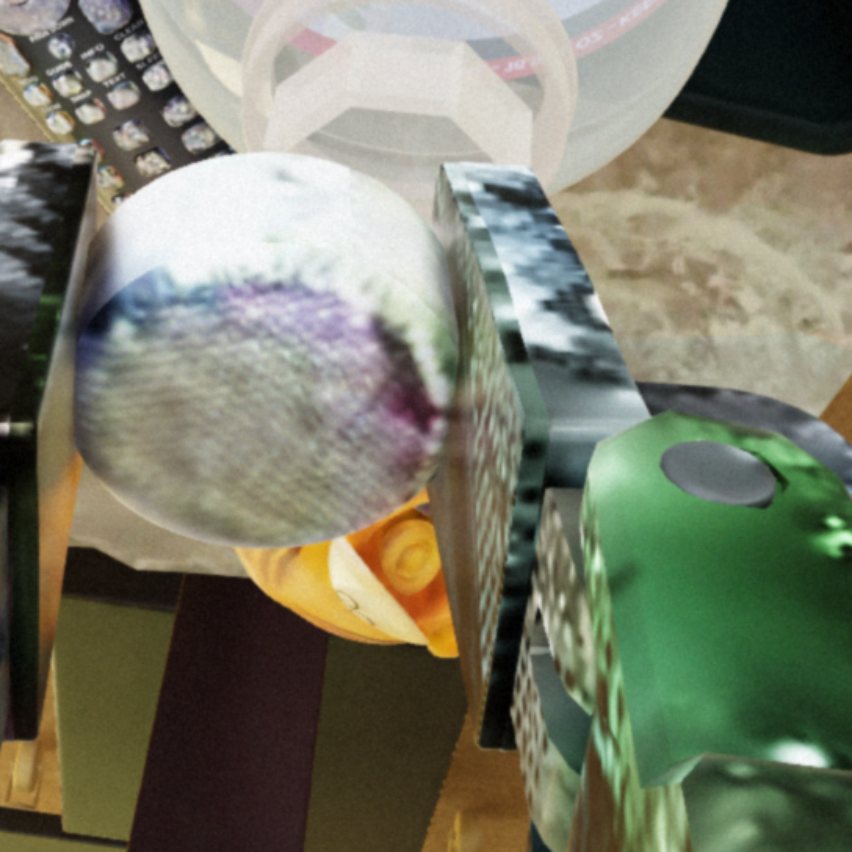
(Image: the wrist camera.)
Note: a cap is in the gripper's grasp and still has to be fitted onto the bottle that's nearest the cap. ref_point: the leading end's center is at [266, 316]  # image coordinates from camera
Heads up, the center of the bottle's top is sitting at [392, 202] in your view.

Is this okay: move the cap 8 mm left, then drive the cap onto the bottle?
Not yet. That move goes the wrong way. Tilt the cap's rear end 7 degrees left and 9 degrees farther from the camera, pivoting on its leading end. Move the cap 8 mm right. Then slide it straight on.
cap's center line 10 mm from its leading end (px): [266, 409]
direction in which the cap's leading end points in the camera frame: [-0.04, -0.59, 0.81]
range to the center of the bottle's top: 11.2 cm
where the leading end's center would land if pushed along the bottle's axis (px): [293, 190]
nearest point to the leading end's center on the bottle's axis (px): [375, 330]
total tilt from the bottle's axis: 12 degrees
